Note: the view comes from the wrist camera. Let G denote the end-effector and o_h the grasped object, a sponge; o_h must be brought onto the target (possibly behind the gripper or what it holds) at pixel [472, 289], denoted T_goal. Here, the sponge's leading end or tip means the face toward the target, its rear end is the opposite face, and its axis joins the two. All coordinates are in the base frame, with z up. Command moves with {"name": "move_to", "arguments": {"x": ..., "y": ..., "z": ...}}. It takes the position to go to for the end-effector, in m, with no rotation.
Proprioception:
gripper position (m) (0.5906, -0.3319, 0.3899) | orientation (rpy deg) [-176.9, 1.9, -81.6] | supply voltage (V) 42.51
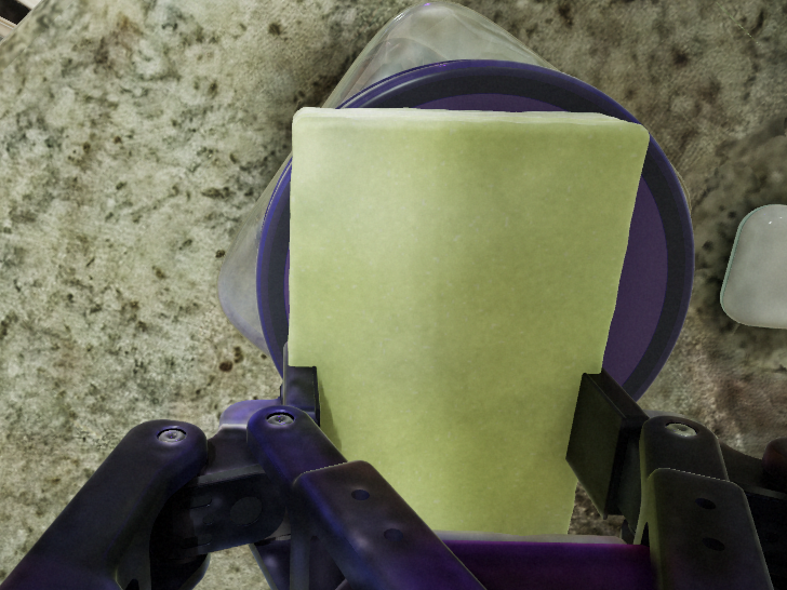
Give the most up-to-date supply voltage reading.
42.51 V
